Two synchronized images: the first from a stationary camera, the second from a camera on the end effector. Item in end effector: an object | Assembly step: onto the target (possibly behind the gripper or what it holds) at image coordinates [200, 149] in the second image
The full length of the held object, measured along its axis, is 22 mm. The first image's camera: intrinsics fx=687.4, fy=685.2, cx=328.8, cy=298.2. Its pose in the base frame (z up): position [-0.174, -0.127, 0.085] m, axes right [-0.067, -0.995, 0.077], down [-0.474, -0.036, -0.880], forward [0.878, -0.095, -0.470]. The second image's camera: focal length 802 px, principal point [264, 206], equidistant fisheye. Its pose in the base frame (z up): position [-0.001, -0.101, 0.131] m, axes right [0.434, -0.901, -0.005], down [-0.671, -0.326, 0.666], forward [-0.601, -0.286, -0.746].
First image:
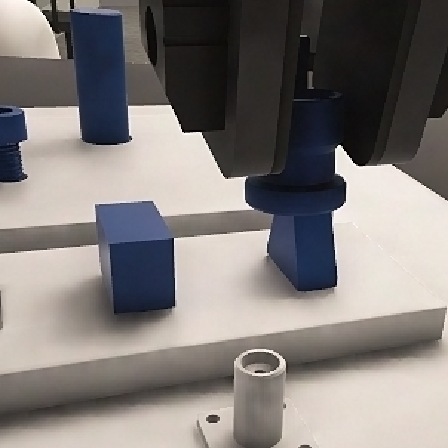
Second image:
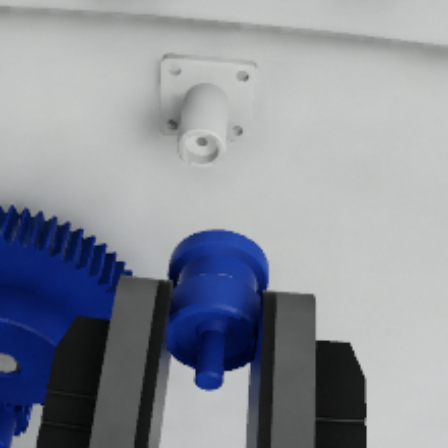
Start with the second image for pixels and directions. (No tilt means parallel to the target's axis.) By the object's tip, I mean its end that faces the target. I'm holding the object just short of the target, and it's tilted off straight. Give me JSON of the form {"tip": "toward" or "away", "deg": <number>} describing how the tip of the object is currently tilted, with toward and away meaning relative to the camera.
{"tip": "away", "deg": 5}

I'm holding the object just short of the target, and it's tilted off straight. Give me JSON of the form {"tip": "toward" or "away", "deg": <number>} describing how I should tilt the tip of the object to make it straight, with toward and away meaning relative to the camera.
{"tip": "toward", "deg": 5}
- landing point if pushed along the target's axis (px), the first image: [286, 358]
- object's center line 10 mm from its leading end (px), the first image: [295, 132]
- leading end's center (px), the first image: [295, 202]

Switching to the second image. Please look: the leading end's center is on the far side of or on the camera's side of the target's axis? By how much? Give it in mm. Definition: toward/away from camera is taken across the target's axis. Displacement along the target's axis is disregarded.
0 mm
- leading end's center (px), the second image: [219, 265]
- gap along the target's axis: 27 mm
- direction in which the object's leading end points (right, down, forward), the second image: [0.02, -0.60, 0.80]

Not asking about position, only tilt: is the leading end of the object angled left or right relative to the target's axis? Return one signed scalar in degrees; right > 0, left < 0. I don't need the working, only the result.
1

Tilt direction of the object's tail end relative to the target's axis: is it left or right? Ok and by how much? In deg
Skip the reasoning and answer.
1° left
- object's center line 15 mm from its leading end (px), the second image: [212, 340]
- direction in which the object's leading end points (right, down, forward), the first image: [-0.02, 0.91, 0.41]
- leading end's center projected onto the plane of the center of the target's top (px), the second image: [226, 152]
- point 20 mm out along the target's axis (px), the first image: [264, 248]
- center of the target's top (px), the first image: [260, 362]
